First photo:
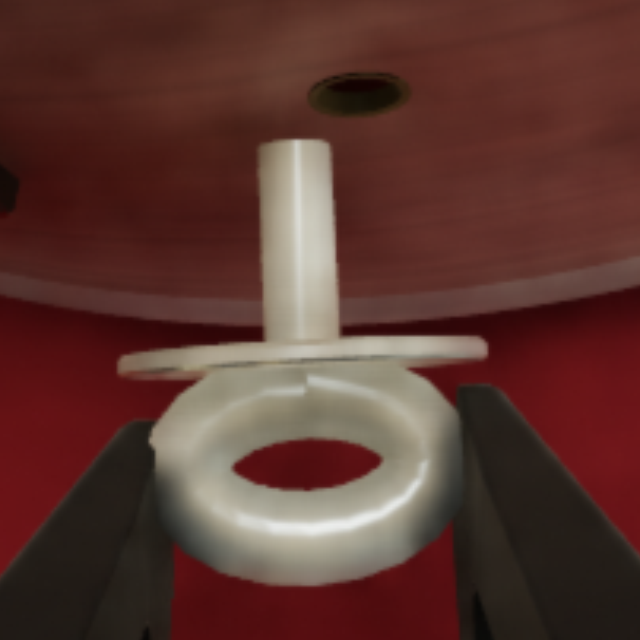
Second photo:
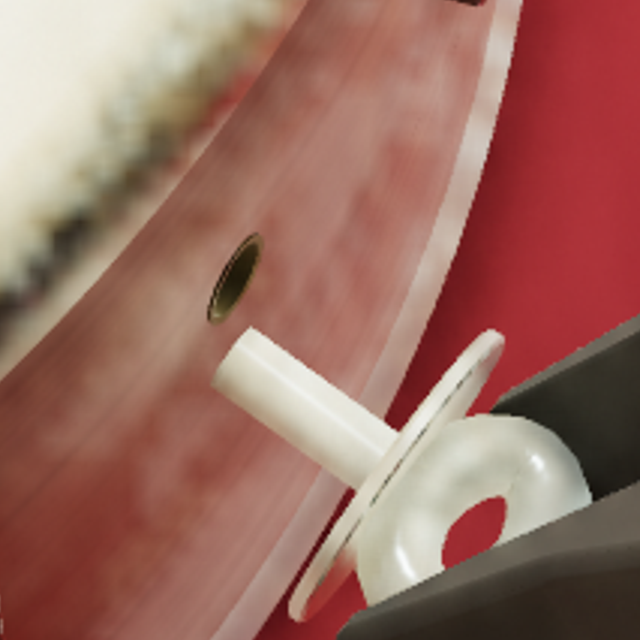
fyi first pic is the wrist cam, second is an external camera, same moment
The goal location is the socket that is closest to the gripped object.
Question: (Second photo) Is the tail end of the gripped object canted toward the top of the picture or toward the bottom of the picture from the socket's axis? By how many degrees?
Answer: Down, 8 degrees

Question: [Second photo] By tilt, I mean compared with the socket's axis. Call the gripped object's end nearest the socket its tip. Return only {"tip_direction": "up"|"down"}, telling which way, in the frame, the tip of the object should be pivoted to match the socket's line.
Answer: {"tip_direction": "down"}

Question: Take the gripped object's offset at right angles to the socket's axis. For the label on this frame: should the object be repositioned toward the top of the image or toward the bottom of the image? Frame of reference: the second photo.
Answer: Top

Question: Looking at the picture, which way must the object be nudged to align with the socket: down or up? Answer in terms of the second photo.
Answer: Up

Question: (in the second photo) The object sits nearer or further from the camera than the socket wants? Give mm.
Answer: Nearer, 1.6 mm.

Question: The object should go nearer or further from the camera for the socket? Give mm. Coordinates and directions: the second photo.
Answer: Further, 1.6 mm.

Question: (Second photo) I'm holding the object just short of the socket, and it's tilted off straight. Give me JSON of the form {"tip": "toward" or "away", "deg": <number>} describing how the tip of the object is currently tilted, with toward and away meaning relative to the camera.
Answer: {"tip": "toward", "deg": 9}

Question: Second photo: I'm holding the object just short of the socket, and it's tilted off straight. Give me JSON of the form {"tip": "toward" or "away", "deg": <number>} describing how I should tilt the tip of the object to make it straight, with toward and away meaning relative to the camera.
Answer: {"tip": "away", "deg": 9}
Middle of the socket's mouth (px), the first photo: (359, 97)
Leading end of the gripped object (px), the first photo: (293, 146)
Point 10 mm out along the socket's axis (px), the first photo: (368, 222)
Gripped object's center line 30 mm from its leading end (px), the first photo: (312, 561)
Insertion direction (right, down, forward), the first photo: [-0.06, -0.88, 0.46]
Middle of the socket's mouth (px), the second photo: (238, 280)
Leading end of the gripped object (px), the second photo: (230, 356)
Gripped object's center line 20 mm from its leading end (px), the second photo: (438, 506)
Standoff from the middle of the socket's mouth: 2.7 mm
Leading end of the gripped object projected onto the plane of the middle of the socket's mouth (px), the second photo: (200, 340)
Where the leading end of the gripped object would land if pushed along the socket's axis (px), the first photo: (292, 113)
